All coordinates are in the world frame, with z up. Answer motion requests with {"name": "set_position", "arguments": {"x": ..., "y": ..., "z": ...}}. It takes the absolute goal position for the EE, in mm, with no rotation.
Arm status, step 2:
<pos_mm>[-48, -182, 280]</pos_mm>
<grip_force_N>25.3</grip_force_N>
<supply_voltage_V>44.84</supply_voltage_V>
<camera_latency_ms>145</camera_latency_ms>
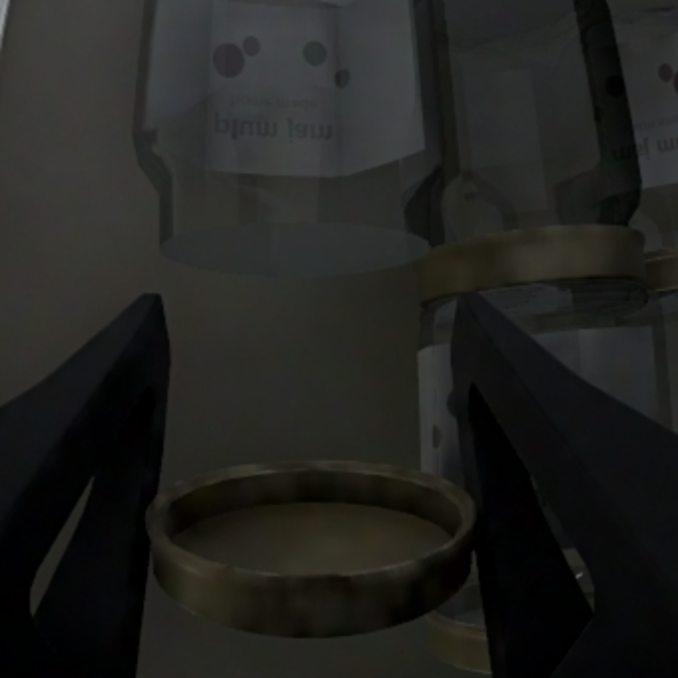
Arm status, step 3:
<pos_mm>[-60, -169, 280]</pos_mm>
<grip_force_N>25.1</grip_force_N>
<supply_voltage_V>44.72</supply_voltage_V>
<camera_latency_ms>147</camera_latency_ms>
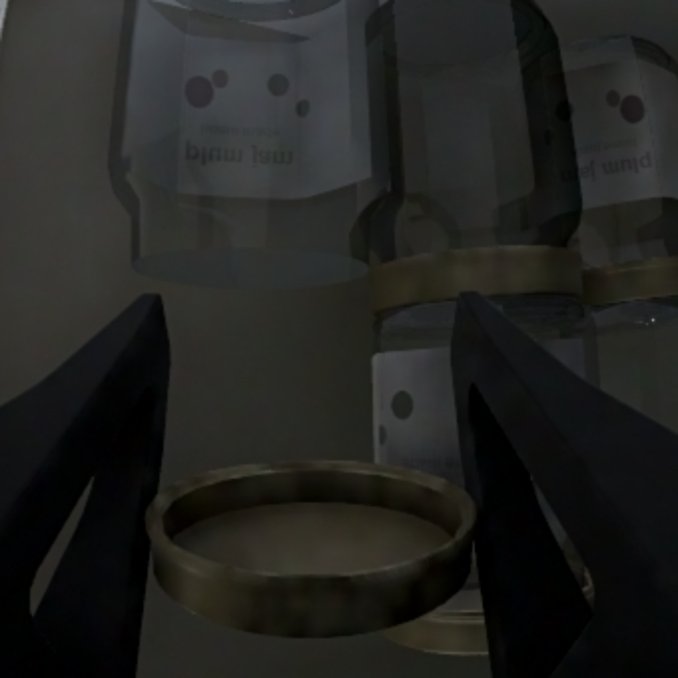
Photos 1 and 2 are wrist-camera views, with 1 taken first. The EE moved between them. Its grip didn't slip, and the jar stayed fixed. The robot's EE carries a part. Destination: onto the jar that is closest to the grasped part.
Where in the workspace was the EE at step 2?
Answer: [-48, -182, 280]
